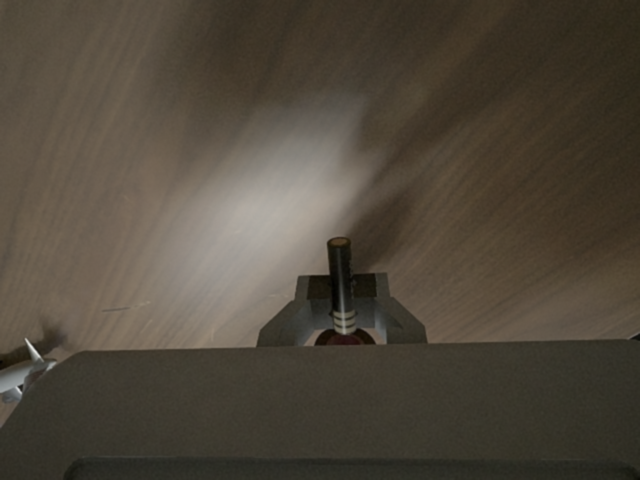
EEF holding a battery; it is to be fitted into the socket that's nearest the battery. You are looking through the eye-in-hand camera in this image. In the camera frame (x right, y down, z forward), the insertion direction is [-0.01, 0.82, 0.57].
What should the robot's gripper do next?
Swing the battery's back end 7 deg right and 9 deg toward the camera, pivoting on its leading end. Move the battery 3.5 mm toward the camera. Then slide it straight in.
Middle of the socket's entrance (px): (345, 348)
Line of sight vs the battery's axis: 53 deg
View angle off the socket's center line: 41 deg
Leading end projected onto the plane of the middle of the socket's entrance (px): (345, 342)
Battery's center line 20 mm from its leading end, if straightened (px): (348, 297)
